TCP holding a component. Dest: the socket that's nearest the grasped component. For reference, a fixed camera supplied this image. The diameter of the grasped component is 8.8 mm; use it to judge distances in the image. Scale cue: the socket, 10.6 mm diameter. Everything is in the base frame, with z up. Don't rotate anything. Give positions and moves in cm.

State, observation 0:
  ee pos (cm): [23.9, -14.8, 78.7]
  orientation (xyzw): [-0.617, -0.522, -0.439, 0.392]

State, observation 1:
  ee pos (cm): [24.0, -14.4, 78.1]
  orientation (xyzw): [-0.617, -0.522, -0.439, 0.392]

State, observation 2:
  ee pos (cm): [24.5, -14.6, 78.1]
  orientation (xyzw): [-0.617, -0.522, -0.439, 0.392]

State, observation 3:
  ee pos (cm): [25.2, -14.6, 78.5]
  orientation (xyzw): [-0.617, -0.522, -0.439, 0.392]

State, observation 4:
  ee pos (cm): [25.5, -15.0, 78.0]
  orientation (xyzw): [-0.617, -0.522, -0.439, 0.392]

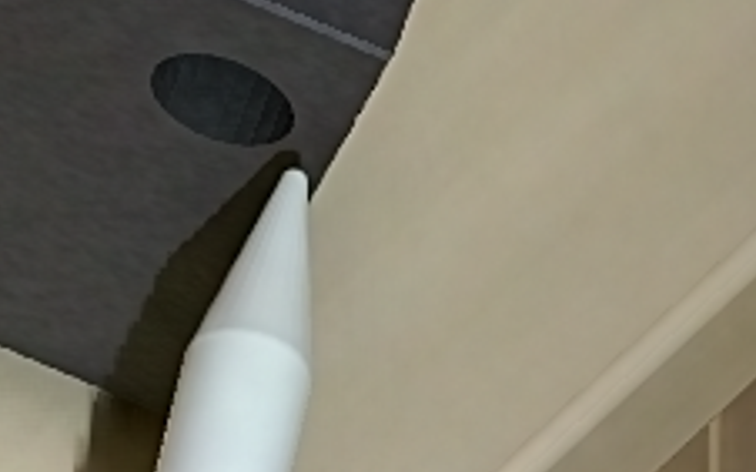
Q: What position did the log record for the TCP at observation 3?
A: [25.2, -14.6, 78.5]
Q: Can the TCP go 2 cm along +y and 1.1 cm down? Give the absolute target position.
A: [25.5, -13.0, 76.9]
